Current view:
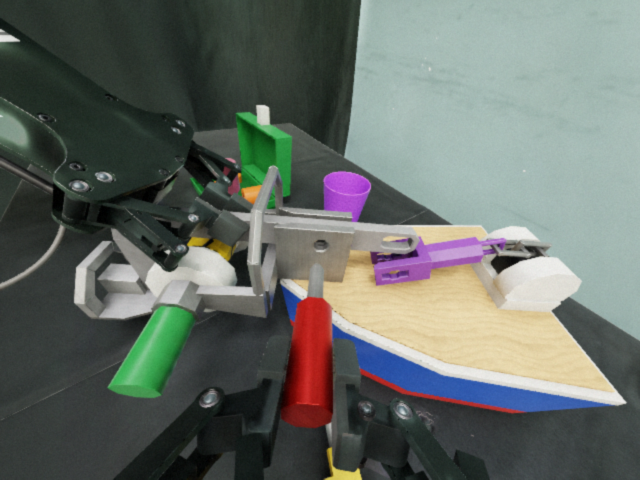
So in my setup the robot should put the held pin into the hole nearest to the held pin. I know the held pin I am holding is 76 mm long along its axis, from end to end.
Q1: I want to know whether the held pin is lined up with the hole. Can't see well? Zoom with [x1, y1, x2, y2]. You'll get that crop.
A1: [270, 230, 370, 330]
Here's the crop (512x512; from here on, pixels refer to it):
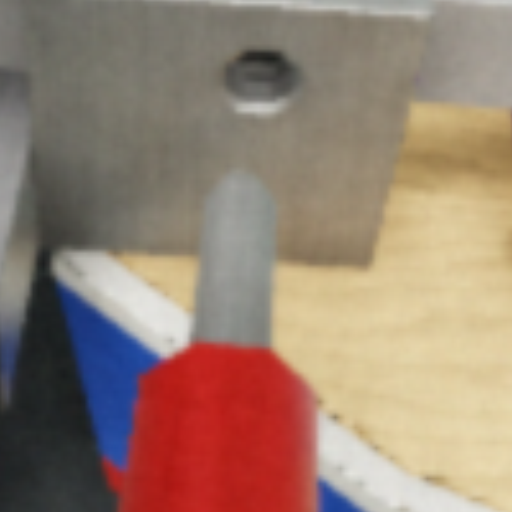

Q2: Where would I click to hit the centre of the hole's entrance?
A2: x=260, y=82

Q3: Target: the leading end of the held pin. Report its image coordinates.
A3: x=241, y=184

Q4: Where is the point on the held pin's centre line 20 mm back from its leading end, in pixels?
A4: x=233, y=304

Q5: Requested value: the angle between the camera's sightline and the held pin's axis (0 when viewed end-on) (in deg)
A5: 37°

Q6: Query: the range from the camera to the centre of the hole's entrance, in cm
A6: 14.7 cm

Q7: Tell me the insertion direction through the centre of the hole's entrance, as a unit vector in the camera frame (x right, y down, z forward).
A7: [0.02, -0.68, 0.73]

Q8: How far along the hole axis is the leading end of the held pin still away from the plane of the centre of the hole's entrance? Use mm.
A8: 17.4 mm

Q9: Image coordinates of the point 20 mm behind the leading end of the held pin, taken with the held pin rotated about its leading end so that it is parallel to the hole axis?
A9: x=235, y=331

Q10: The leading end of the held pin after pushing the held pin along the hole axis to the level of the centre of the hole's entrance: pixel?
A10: x=246, y=81

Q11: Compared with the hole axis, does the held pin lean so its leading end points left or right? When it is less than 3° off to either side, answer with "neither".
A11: neither

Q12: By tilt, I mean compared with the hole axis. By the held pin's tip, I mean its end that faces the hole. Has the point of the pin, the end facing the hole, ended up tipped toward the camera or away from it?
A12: Away from it

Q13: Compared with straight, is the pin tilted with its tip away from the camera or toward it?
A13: It's tilted with its tip away from the camera.
